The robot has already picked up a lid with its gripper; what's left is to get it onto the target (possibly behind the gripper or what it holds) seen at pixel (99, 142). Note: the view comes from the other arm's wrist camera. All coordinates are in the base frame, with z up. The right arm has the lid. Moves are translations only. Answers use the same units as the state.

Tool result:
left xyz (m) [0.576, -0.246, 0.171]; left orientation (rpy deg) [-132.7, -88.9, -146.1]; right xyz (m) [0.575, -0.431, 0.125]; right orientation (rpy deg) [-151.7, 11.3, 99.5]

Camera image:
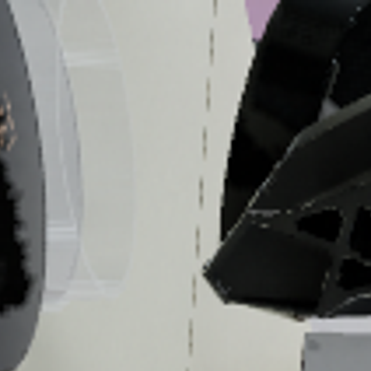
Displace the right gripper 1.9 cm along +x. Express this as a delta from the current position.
[0.019, 0.000, 0.000]
